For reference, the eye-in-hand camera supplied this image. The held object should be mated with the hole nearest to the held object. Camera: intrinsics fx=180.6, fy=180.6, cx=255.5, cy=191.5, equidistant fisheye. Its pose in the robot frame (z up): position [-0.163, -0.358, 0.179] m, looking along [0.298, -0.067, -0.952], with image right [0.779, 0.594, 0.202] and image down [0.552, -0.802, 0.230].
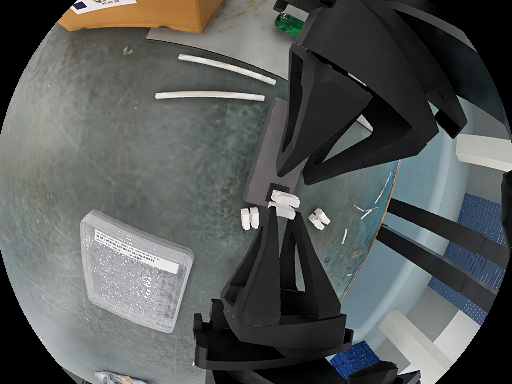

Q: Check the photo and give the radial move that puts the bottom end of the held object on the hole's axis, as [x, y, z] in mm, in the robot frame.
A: [5.9, 3.4, 0.0]
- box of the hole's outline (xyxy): [264, 182, 290, 205]
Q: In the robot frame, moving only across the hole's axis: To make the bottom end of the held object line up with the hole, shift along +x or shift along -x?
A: +x
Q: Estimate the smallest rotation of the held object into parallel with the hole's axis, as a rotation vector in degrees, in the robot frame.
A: [-2, 0, 0]
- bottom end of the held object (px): (280, 202)
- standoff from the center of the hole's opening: 28.8 mm
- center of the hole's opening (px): (277, 194)
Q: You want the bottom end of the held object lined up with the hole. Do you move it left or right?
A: right
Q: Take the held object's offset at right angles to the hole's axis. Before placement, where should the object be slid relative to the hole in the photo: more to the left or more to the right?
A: It should be slid more to the right.
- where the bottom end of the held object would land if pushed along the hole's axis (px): (270, 193)
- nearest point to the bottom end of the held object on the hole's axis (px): (288, 202)
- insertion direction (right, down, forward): [-0.20, -0.23, 0.95]
